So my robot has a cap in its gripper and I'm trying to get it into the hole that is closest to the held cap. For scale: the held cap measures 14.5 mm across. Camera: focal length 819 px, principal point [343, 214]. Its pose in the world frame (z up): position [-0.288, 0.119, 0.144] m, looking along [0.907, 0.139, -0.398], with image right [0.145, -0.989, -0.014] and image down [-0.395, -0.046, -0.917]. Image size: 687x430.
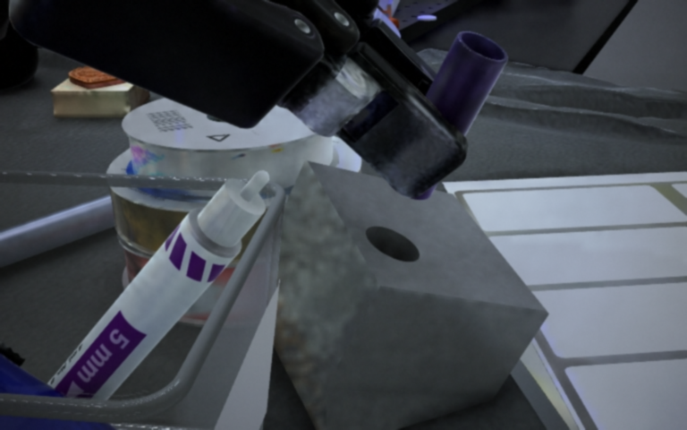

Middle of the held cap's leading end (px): [408, 183]
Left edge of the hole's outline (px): [366, 229]
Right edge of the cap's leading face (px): [431, 195]
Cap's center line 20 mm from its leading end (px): [439, 126]
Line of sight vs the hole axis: 65°
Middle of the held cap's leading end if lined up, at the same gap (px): [420, 191]
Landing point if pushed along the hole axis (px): [381, 235]

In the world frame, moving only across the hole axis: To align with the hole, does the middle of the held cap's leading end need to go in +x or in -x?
-x

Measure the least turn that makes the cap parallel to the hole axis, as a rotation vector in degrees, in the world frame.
[0, 9, 4]

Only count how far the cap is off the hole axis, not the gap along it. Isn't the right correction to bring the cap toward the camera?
Yes

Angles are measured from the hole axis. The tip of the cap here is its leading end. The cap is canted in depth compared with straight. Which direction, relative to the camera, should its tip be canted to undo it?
Toward the camera

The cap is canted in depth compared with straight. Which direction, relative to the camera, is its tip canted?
Away from the camera

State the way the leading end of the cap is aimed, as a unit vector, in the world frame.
[0.17, 0.41, -0.90]

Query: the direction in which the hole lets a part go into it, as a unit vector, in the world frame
[0.00, 0.42, -0.91]

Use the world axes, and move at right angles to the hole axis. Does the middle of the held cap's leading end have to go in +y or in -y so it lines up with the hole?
-y
